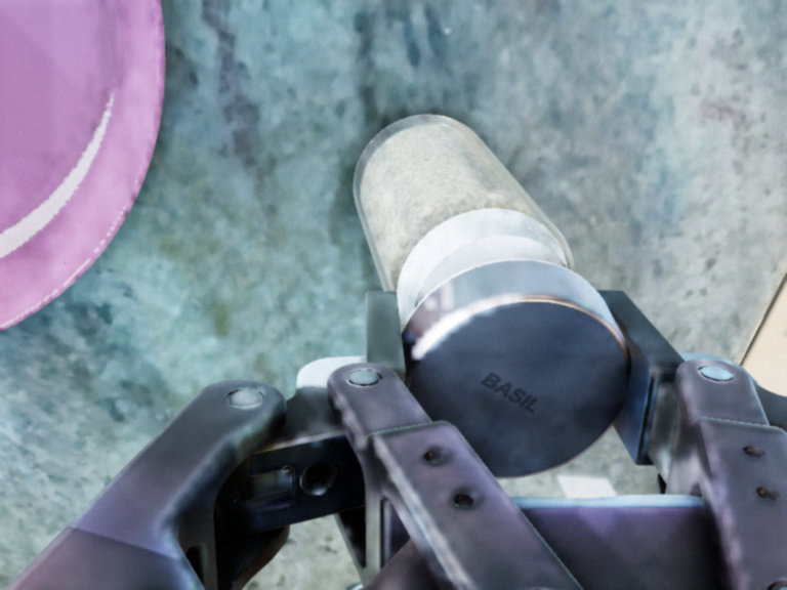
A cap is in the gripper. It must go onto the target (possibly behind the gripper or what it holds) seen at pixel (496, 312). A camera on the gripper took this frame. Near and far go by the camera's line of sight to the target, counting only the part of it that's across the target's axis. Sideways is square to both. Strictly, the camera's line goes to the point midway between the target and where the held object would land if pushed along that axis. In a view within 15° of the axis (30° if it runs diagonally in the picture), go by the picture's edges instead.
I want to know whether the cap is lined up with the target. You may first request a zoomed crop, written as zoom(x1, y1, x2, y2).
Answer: zoom(320, 160, 710, 550)
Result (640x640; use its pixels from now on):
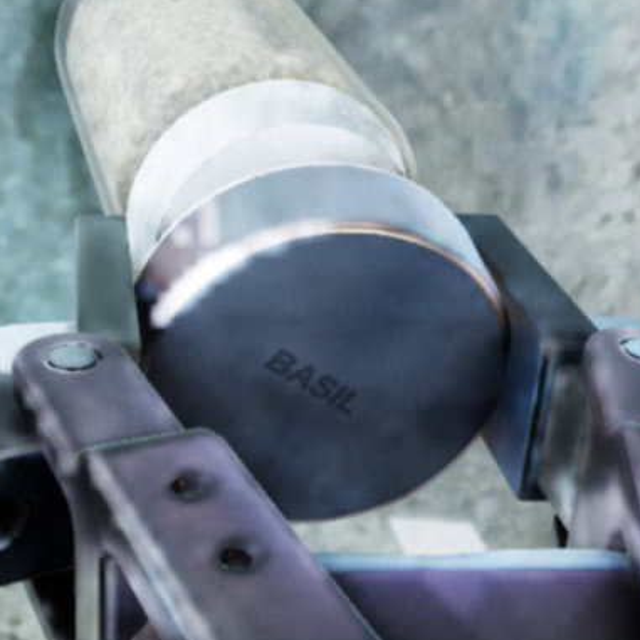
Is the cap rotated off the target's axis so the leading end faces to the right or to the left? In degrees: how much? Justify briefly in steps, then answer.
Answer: Leading end at (303, 316)
10 mm back along its center line: (321, 365)
If it were straight, that would be at (327, 363)
The difference has a component of 6.3 px to the left
At about 8.51 px/mm, that's 6.3 / 8.51 = 0.7 mm
Its back end leans asin(0.7 / 10) = 4° that way, so its leading end points to the right
=> right, 4°
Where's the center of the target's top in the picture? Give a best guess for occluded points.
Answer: (288, 250)
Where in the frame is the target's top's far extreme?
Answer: (342, 353)
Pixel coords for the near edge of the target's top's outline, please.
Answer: (228, 134)
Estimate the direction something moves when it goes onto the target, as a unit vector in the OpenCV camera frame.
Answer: [-0.16, -0.49, 0.86]
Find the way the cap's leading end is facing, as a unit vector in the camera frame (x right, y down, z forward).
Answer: [-0.09, -0.51, 0.85]
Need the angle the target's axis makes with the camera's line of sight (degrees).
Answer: 35°
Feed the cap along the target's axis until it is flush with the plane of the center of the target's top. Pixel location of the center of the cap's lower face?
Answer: (272, 256)
